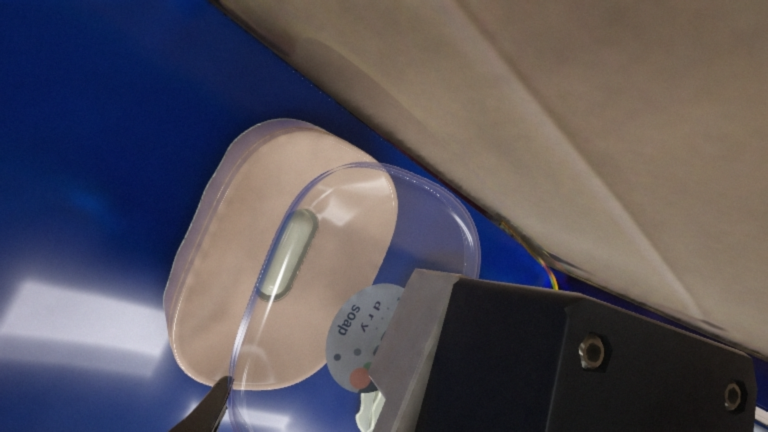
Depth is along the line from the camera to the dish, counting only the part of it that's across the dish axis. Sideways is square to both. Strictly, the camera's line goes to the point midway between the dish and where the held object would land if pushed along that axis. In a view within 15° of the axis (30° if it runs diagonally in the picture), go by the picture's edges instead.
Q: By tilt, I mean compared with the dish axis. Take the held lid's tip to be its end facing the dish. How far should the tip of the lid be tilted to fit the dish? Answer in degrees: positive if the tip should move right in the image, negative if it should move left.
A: -3°
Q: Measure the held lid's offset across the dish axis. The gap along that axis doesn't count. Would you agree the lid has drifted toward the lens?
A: No
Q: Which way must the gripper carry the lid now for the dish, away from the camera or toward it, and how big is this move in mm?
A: Toward the camera, 22 mm.
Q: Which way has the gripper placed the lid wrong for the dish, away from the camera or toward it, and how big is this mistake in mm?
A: Away from the camera, 22 mm.
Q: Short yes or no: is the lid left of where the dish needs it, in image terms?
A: No
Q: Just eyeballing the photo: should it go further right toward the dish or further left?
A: It should go further left.
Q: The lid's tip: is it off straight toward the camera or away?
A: Away, by 23°.
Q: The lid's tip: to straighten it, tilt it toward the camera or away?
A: Toward, by 23°.
